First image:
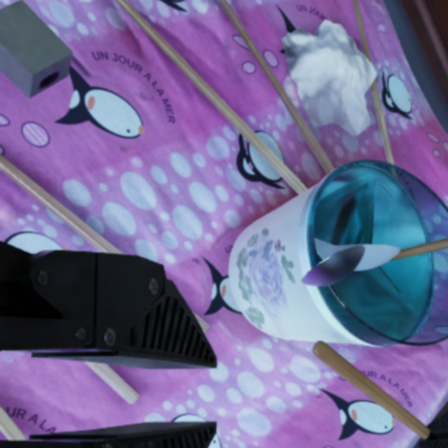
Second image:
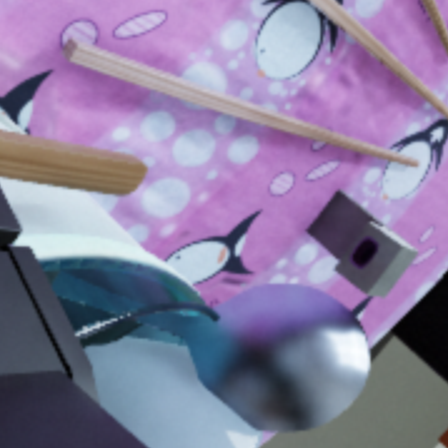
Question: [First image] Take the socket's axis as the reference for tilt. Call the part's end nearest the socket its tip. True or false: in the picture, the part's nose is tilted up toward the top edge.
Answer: False

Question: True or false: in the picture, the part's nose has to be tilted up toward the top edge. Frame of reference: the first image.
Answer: True

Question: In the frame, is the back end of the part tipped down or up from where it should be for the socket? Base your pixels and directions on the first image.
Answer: up

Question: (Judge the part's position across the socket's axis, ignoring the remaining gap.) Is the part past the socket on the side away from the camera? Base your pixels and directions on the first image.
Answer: No

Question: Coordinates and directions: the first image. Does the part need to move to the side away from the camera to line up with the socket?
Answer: Yes

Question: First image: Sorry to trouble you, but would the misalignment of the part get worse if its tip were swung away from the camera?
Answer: No
